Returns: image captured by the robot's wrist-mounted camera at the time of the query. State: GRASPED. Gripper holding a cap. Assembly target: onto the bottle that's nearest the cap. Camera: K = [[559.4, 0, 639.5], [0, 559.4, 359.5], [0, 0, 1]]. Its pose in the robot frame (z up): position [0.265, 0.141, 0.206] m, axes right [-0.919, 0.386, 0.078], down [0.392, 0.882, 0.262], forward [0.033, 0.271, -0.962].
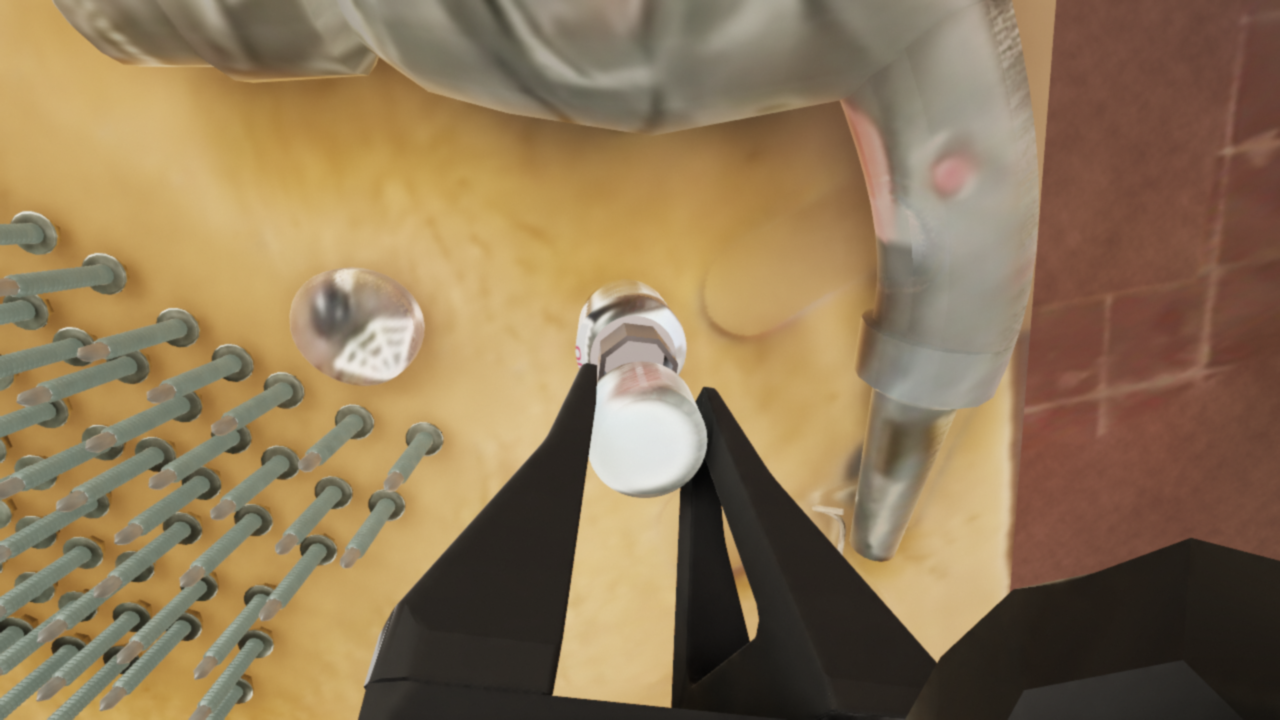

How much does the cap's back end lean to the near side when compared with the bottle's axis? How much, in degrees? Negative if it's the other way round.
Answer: 0

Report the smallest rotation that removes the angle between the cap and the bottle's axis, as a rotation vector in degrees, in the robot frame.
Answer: [0, 0, 0]

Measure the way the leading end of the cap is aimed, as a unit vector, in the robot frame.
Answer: [0.01, 0.00, -1.00]

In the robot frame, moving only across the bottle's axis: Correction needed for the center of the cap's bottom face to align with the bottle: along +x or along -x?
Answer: -x

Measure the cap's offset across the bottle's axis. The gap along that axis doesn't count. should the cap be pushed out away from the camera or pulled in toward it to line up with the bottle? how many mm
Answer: pulled in toward the camera, 6.8 mm

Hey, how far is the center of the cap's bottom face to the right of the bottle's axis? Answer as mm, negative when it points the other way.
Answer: -1.6

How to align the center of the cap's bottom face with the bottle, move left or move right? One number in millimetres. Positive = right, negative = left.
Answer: 1.6

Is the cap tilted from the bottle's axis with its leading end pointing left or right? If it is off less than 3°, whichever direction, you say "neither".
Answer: neither

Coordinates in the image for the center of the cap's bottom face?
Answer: (640, 413)

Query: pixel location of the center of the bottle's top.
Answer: (637, 375)

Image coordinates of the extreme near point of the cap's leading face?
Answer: (628, 362)

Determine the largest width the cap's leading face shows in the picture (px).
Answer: 109 px

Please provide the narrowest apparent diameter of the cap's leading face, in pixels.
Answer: 102 px

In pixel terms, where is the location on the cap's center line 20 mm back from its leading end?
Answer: (648, 446)

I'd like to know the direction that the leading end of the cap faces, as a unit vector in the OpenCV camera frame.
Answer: [-0.08, -0.26, 0.96]

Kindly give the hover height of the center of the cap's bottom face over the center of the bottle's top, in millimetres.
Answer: 9.8 mm

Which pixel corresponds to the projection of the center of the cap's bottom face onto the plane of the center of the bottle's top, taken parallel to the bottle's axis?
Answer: (637, 400)

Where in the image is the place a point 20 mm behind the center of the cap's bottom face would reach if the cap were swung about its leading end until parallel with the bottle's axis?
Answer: (647, 447)

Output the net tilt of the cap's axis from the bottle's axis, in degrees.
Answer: 0°
